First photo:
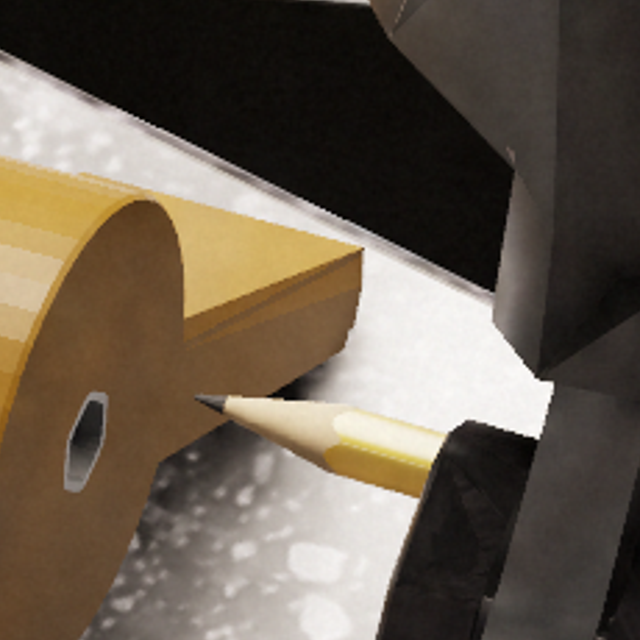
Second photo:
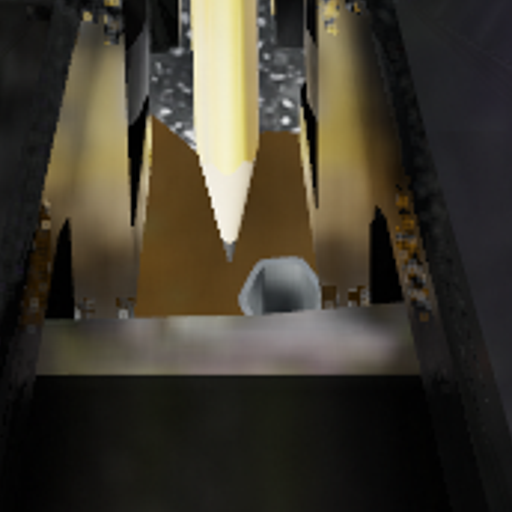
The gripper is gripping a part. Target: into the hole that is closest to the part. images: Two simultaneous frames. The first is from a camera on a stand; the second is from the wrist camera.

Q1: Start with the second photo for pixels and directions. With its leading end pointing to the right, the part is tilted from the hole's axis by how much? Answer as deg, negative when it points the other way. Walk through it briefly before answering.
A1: Leading end at (230,259)
30 mm back along its center line: (224,36)
If it were straight, that would be at (220,35)
The difference has a component of 4.3 px to the right
At about 8.65 px/mm, that's 4.3 / 8.65 = 0.5 mm
Its back end leans asin(0.5 / 30) = 1° that way, so its leading end points to the left
Final answer: -1
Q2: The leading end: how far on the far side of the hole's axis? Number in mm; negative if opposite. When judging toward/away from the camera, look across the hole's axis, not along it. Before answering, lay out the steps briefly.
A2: The second photo: leading end at (230,259), hole at (282,297)
The first photo: leading end at (195,396), hole at (85,441)
Let g be the gap along the axis, d the offset away from the second photo's camera, and s the offset to the right in the second photo
s ≈ -6.3 mm
In the second photo it looks 3.5 mm out along the axis: 0.65 g + 0.76 d + 0.02 s = 3.5
In the first photo it looks 9.1 mm out along the axis: 0.95 g + 0.28 d - 0.14 s = 9.1
Solving: g = 9.7 mm, d = -3.5 mm
Final answer: -3.5
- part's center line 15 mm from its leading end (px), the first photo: (336,438)
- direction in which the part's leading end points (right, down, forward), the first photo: [-0.90, -0.26, 0.35]
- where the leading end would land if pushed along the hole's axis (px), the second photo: (233,328)
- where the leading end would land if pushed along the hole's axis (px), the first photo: (105,371)
